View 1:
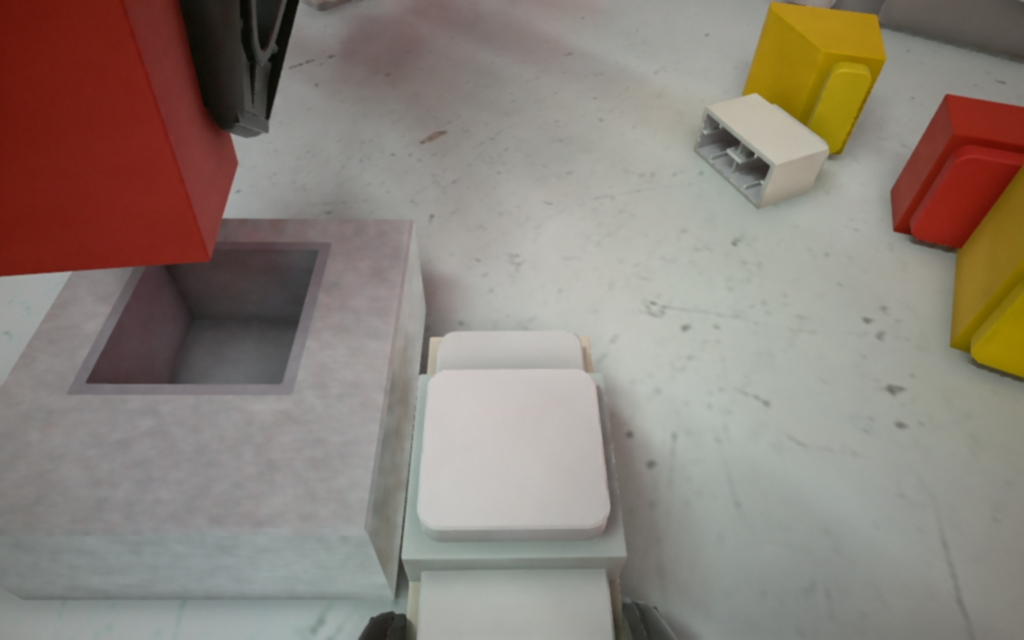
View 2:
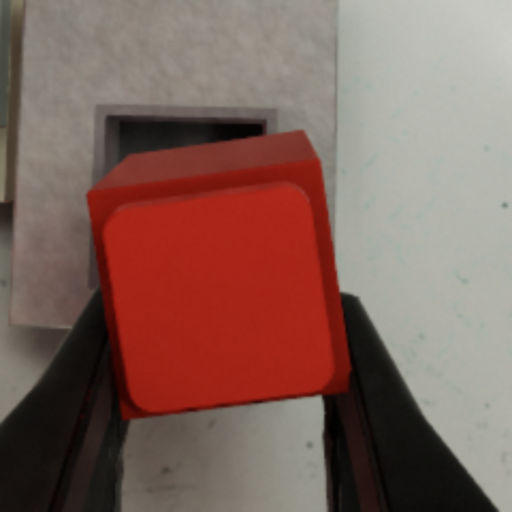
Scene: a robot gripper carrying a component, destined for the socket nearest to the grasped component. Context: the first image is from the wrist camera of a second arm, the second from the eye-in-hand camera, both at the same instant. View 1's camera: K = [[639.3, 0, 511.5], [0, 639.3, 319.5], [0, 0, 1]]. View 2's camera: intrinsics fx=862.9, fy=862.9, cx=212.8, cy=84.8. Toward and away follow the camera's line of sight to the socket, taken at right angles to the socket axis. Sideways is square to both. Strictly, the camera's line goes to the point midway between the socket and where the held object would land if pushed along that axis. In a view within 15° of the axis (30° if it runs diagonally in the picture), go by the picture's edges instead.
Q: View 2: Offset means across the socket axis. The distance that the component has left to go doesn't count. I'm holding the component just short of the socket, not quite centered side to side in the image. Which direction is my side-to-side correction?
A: Leftward.

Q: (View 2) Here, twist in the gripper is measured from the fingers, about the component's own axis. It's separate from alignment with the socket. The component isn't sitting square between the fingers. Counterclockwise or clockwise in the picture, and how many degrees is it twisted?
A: Counterclockwise, 10°

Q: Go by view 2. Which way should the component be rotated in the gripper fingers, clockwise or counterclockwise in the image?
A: Clockwise

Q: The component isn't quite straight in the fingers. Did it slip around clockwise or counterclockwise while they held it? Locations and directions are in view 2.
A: It slipped around counterclockwise, 10 degrees.

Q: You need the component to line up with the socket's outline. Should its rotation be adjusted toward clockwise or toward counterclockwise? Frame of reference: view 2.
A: It should be adjusted toward clockwise.

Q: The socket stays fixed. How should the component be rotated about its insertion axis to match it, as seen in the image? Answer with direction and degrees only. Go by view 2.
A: clockwise 10 degrees

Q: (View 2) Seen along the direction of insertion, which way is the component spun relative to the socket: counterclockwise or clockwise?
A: It's spun counterclockwise.

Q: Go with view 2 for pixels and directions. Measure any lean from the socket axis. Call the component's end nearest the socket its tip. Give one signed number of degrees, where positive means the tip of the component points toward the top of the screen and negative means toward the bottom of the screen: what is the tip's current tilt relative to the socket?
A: 8

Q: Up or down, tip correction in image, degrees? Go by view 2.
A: Down 8°

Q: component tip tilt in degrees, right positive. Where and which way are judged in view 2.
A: 2

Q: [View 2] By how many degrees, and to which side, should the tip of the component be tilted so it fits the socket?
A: 2° to the left

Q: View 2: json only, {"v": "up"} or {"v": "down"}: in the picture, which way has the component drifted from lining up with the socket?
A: {"v": "down"}

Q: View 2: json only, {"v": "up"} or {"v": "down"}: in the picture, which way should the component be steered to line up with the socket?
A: {"v": "up"}

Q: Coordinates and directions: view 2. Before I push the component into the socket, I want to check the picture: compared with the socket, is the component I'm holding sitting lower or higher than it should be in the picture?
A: lower
